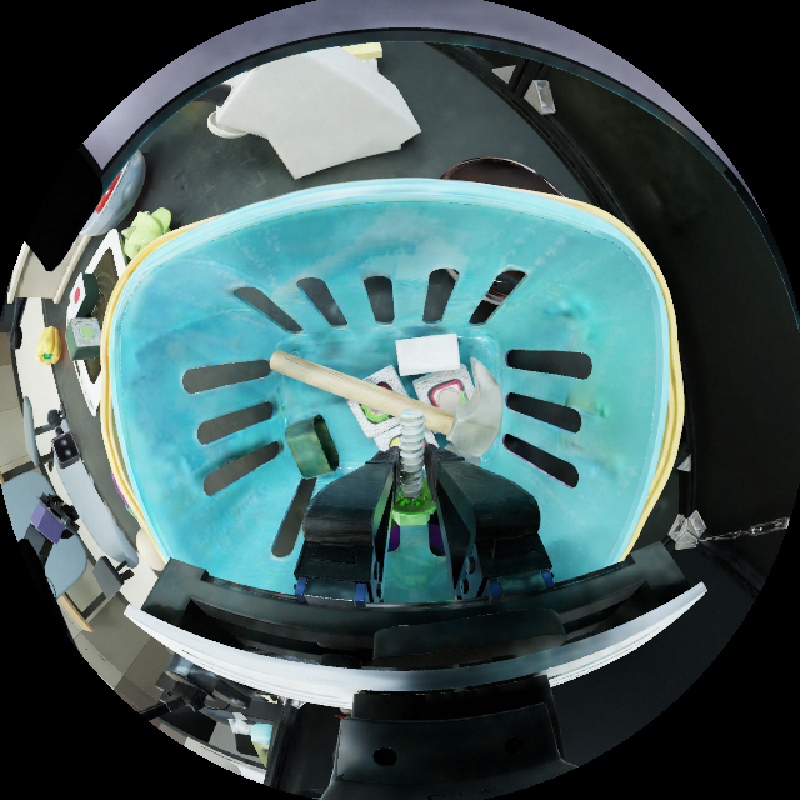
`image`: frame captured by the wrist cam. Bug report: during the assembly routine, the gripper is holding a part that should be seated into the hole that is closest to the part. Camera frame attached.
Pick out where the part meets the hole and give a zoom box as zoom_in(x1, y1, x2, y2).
zoom_in(210, 300, 600, 690)
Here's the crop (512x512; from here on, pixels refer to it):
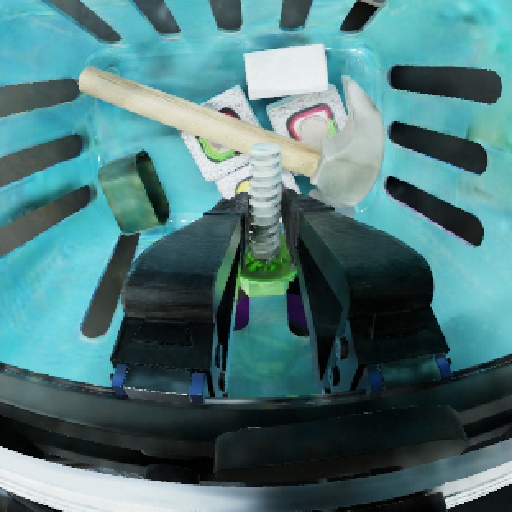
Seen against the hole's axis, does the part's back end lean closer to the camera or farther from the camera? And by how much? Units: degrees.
9° closer
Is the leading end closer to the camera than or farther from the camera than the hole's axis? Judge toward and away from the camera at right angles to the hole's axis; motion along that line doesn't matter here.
Closer
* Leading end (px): (264, 277)
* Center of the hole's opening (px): (275, 342)
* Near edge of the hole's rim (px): (275, 365)
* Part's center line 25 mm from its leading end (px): (265, 228)
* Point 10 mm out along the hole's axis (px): (276, 328)
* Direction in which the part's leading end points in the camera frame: [0.01, 0.95, 0.32]
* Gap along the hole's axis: 54 mm
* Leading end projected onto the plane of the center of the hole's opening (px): (263, 365)
